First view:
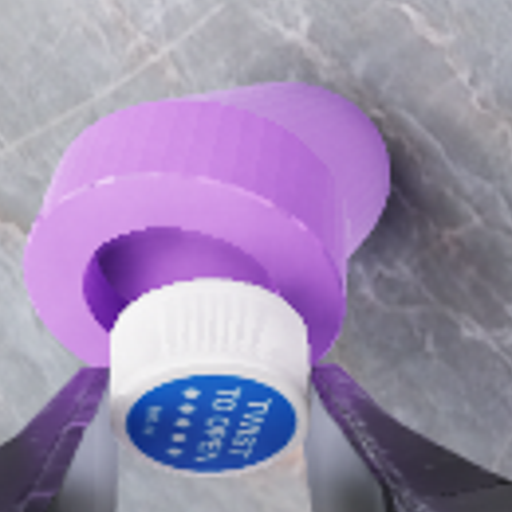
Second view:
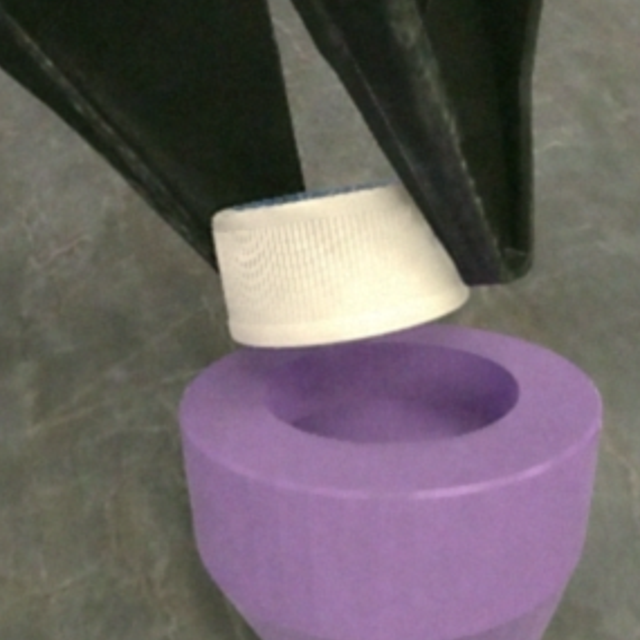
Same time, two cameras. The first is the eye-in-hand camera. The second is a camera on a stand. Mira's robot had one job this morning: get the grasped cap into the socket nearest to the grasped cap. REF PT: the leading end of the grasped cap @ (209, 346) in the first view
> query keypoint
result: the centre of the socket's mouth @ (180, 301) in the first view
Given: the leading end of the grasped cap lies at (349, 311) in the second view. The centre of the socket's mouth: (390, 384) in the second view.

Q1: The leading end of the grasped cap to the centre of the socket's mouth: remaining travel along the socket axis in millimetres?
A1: 8.9 mm

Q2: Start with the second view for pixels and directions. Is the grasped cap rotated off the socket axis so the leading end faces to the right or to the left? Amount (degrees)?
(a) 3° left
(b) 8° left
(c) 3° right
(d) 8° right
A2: d

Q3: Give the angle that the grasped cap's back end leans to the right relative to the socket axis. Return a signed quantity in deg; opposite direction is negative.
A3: -8

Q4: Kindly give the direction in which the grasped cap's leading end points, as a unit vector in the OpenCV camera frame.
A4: [0.17, 0.95, 0.25]

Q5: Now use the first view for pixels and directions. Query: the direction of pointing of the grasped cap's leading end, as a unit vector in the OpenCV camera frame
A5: [-0.06, -0.60, 0.80]

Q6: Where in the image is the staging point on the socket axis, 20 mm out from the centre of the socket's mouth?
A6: (159, 397)

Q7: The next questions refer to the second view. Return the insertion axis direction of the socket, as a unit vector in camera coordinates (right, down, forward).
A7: [0.04, 0.94, 0.34]

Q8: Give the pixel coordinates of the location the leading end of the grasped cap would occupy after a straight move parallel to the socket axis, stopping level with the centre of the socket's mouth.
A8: (351, 376)

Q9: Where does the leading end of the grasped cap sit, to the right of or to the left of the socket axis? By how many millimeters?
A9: Left, 5.0 mm

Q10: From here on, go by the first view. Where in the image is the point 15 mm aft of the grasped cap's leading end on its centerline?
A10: (211, 423)

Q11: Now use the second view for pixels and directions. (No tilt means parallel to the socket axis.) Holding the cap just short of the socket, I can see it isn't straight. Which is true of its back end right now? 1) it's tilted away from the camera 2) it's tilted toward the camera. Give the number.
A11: 1

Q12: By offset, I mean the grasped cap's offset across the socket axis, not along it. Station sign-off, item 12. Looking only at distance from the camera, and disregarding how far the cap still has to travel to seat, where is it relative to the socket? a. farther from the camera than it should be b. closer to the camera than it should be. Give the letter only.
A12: a

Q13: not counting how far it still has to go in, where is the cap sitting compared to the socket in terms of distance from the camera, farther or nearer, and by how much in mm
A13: farther, 3.2 mm

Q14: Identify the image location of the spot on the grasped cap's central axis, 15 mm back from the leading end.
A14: (329, 196)

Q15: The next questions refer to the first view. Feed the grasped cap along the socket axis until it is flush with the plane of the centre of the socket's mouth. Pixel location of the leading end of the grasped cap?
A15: (216, 305)

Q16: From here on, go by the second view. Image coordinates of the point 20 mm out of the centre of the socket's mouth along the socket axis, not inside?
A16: (388, 230)

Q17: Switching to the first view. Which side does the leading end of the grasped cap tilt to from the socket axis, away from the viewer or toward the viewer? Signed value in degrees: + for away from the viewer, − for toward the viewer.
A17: 2
